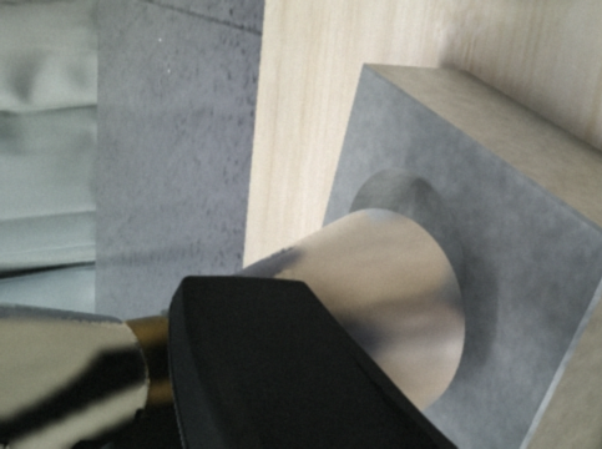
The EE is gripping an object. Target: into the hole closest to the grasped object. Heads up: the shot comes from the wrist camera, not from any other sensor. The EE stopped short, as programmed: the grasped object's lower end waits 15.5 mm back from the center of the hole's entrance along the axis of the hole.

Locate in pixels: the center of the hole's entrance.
(397, 264)
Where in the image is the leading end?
(377, 313)
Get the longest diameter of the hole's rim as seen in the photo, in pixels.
193 px
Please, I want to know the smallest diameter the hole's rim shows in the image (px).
118 px
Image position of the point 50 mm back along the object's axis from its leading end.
(153, 364)
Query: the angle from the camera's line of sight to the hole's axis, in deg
52.4°
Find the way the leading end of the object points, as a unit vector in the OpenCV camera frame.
[0.61, -0.04, 0.79]
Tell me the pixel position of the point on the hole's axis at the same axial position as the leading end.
(340, 272)
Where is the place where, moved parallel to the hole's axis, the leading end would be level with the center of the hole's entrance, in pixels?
(435, 301)
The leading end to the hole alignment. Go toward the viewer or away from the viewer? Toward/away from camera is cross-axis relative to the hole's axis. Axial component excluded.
away
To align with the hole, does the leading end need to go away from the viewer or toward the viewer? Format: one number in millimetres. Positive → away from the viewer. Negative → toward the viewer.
10.7
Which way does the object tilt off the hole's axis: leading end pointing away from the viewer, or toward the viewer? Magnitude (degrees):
away, 14.2°
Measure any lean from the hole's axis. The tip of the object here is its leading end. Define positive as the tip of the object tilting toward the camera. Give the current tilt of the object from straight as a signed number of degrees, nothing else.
-14.2
